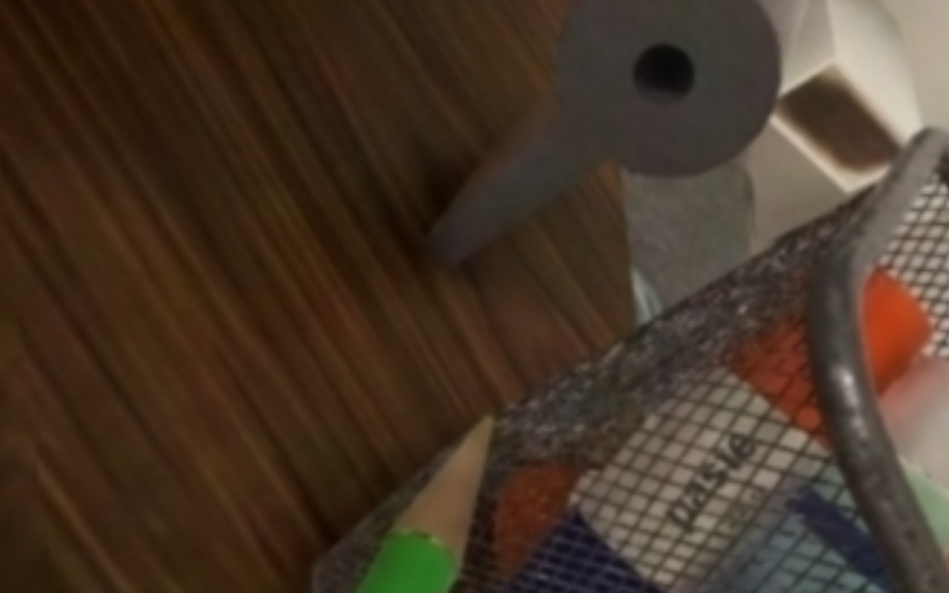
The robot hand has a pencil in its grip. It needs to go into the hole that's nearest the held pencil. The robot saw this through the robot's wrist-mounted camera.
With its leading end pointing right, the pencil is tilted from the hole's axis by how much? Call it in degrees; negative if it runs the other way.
-1
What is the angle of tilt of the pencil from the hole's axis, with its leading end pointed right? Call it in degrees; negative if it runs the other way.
-1
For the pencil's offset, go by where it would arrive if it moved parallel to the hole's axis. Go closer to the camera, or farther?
Closer.
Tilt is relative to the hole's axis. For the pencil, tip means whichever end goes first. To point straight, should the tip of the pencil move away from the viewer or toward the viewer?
toward
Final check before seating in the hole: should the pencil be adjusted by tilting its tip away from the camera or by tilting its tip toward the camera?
It should be adjusted by tilting its tip 4° toward the camera.
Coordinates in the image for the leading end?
(489, 419)
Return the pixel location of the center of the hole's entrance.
(663, 75)
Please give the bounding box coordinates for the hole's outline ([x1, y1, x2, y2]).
[633, 44, 694, 105]
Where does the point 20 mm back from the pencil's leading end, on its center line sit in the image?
(434, 528)
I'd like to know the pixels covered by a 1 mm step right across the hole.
5.4
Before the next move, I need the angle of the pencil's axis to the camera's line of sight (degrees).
42 degrees
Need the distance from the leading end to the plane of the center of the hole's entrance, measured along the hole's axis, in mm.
95.7 mm
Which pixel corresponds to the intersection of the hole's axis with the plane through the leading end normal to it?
(498, 392)
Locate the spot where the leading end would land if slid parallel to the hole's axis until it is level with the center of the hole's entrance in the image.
(654, 99)
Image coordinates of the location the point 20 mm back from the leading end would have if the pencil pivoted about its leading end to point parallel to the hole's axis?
(429, 534)
